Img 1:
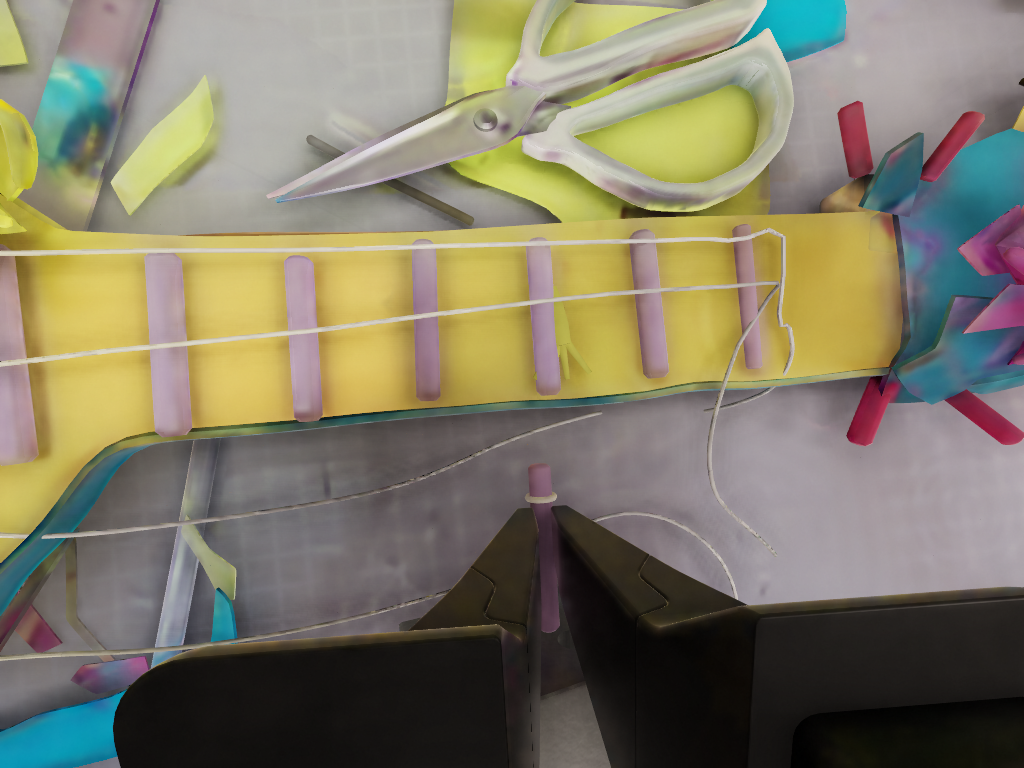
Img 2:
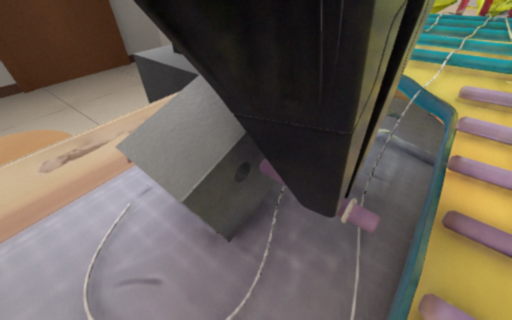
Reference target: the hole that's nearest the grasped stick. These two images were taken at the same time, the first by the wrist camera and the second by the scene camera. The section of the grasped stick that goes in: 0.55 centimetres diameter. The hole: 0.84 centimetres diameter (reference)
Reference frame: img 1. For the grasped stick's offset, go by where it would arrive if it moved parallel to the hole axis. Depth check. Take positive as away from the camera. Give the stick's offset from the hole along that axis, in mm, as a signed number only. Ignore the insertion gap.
-2.4

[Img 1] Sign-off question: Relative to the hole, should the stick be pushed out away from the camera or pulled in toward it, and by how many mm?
Out away from the camera, 2.4 mm

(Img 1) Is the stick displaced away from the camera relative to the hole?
No

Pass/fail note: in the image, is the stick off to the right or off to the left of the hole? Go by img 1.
Off to the left
